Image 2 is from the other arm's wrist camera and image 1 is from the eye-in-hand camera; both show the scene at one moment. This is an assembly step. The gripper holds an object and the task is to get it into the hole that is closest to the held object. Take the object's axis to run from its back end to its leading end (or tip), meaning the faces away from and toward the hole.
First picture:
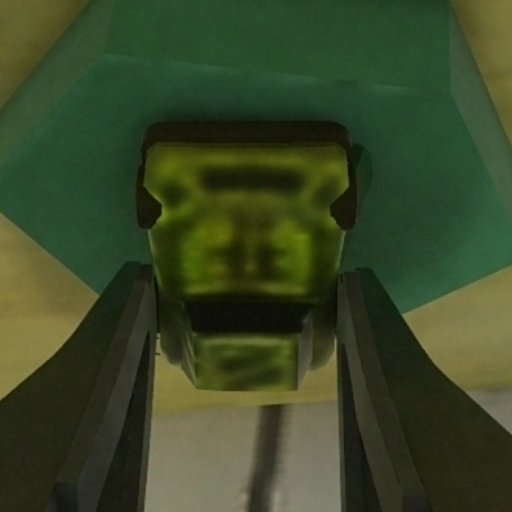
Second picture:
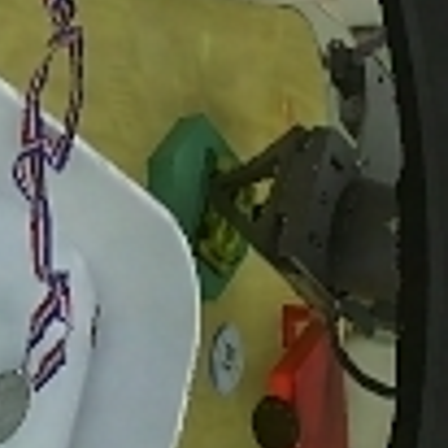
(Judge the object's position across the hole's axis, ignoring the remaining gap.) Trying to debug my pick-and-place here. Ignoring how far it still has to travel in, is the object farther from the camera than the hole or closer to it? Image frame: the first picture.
Closer
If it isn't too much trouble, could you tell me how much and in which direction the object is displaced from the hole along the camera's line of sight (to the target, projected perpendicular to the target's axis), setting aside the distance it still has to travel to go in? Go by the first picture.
6.3 mm toward the camera
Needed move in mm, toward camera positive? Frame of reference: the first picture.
-6.3 mm
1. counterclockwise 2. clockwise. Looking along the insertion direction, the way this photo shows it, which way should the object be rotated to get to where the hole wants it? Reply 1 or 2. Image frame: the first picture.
2
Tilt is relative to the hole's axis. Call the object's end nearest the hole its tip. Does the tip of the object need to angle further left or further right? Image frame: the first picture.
Further right
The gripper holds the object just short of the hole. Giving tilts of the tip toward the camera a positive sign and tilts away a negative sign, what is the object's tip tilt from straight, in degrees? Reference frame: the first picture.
-8°
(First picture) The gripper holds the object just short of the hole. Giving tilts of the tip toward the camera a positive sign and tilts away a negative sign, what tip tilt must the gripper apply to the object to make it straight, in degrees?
+8°
